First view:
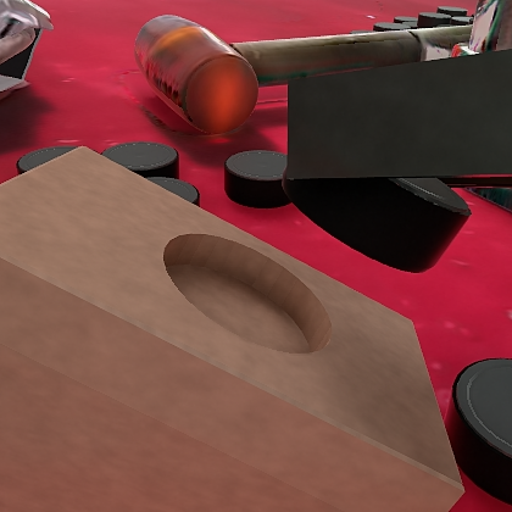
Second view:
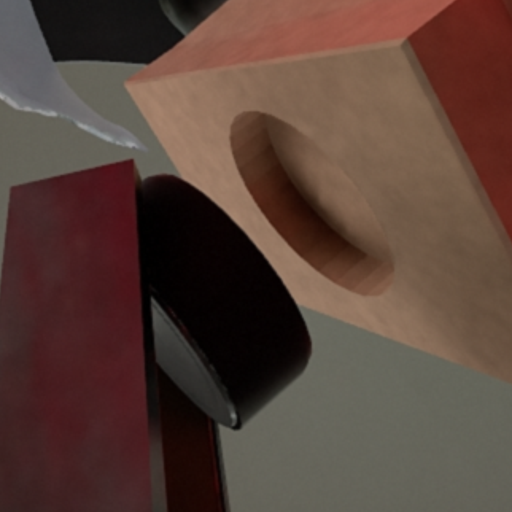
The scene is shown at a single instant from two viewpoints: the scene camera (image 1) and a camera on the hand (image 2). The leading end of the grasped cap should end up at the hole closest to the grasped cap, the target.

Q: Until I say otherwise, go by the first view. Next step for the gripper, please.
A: Shift the grasped cap 11 mm to the left and 7 mm toward the viewer. Then slide it straight in.
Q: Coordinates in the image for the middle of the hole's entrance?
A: (250, 287)
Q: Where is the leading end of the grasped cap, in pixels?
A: (355, 222)
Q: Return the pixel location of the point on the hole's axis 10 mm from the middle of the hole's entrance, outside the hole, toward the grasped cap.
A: (274, 247)
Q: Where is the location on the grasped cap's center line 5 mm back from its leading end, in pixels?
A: (368, 201)
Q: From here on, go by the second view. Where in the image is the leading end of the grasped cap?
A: (228, 268)
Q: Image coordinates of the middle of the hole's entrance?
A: (305, 205)
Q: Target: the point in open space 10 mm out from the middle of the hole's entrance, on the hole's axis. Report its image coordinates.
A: (260, 242)
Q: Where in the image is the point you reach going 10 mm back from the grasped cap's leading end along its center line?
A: (174, 312)
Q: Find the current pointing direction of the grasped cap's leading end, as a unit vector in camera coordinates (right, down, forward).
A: [0.77, -0.58, 0.27]
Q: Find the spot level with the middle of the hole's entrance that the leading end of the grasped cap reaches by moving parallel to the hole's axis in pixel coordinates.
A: (332, 184)
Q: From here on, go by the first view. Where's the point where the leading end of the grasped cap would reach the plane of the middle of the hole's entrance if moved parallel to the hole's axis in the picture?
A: (304, 303)
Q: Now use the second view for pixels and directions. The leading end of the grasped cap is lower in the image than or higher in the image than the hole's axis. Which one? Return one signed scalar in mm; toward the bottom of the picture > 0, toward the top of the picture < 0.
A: 0
